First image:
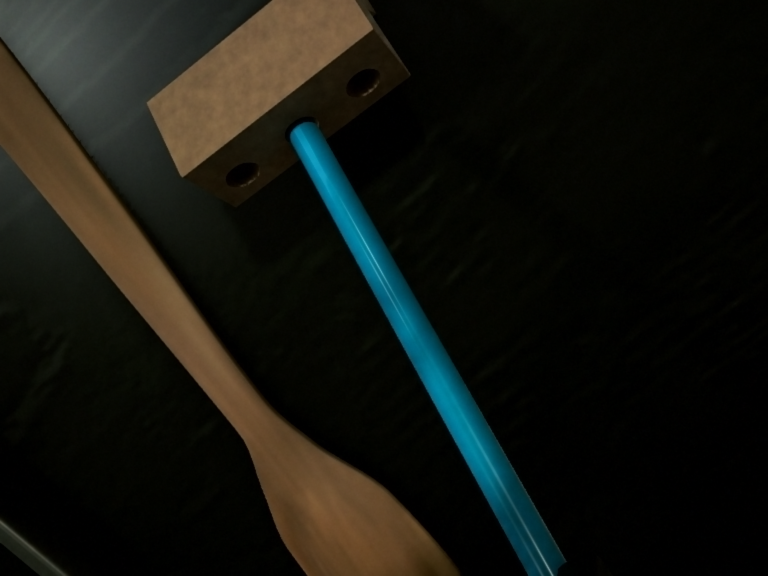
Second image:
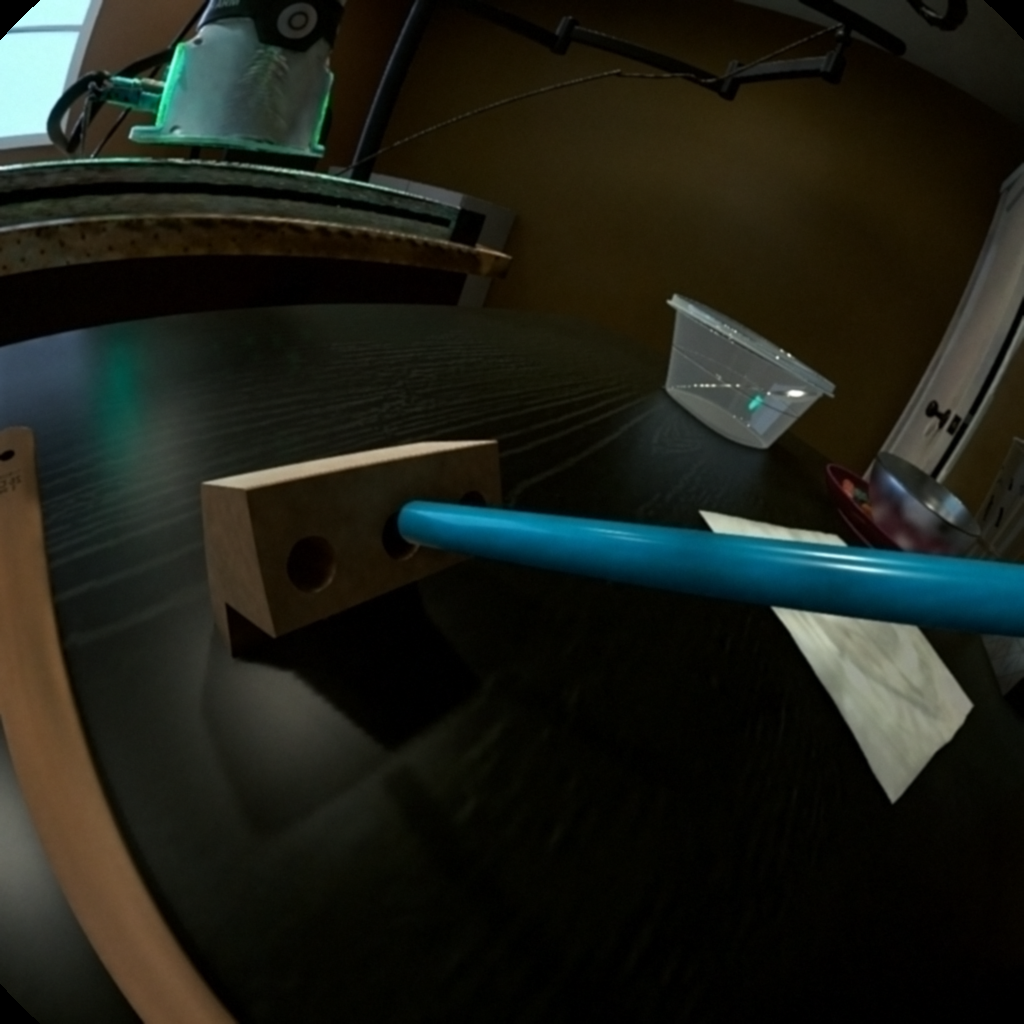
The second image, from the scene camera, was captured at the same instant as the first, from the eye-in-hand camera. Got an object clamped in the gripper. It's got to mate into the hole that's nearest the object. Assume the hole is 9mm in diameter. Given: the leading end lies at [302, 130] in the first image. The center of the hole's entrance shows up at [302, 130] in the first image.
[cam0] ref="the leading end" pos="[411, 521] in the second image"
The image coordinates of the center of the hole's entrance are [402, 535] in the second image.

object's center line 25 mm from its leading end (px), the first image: [347, 211]
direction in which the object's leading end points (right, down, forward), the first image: [-0.45, -0.80, 0.40]
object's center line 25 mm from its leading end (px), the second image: [527, 538]
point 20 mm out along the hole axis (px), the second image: [487, 550]
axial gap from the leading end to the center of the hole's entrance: 2.1 mm
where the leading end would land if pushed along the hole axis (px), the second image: [403, 520]
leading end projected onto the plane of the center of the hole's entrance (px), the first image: [298, 124]

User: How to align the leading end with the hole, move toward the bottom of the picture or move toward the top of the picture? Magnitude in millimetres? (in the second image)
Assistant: 2.6 mm down

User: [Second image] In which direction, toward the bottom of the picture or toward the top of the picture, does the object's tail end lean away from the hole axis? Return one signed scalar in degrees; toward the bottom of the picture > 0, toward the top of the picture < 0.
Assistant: 0

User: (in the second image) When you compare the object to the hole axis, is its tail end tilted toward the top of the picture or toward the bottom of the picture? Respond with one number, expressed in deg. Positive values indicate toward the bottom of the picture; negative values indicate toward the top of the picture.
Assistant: 0
